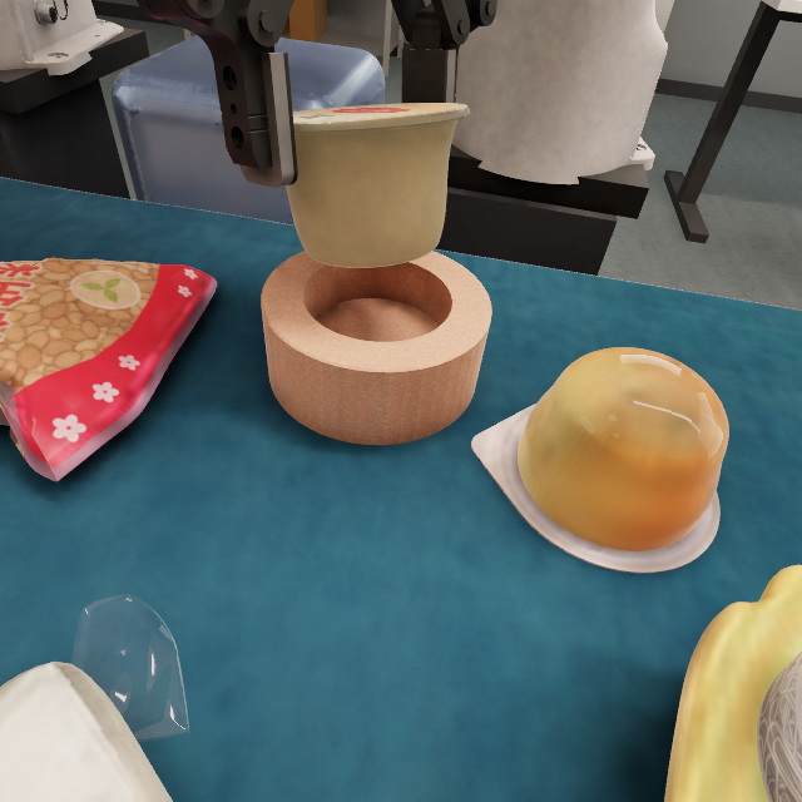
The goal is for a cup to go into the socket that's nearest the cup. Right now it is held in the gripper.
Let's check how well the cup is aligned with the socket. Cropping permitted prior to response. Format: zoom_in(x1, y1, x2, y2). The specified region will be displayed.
zoom_in(210, 50, 540, 380)
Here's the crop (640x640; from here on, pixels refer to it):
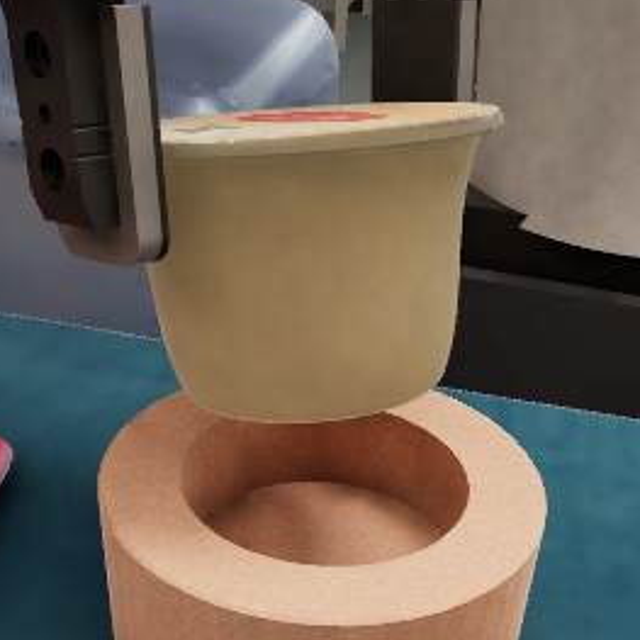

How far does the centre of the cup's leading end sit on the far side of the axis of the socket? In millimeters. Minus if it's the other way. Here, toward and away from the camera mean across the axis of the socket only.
4.9

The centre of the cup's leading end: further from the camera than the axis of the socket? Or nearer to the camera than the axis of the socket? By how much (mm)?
4.9 mm further

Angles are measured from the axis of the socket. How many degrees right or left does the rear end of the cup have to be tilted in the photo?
7° right.

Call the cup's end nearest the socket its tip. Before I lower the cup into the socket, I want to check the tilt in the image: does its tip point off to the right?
Yes

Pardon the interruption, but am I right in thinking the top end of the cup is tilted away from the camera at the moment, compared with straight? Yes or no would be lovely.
Yes
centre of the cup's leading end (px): (314, 385)
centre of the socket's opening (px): (325, 476)
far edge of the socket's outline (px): (329, 401)
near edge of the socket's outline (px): (321, 566)
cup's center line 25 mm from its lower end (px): (304, 260)
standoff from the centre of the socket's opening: 19.0 mm
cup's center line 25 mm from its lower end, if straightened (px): (320, 269)
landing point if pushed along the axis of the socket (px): (311, 462)
